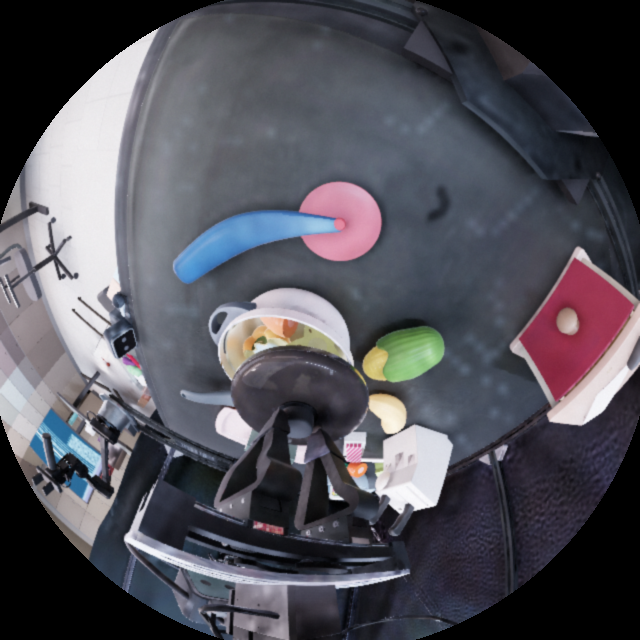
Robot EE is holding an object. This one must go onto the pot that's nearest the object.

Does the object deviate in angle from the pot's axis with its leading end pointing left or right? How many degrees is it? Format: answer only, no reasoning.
Left, 2.7 deg
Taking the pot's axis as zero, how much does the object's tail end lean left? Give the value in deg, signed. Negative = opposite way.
-2.7
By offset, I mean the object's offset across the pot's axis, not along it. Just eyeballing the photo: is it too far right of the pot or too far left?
It's too far right.
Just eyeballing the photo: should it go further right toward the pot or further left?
It should go further left.
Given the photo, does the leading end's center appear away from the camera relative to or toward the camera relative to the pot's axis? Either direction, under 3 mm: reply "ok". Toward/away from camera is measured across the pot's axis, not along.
Away
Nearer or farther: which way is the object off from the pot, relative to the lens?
Farther
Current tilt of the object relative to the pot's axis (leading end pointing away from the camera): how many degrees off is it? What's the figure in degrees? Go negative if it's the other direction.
10.6
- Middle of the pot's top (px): (282, 373)
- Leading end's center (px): (299, 401)
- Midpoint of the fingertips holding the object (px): (297, 421)
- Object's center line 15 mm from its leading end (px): (297, 415)
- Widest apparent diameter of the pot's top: 140 px
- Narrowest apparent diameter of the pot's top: 89 px
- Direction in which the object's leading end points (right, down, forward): [0.03, -0.45, 0.89]
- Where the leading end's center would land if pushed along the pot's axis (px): (302, 387)
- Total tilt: 10.9 deg
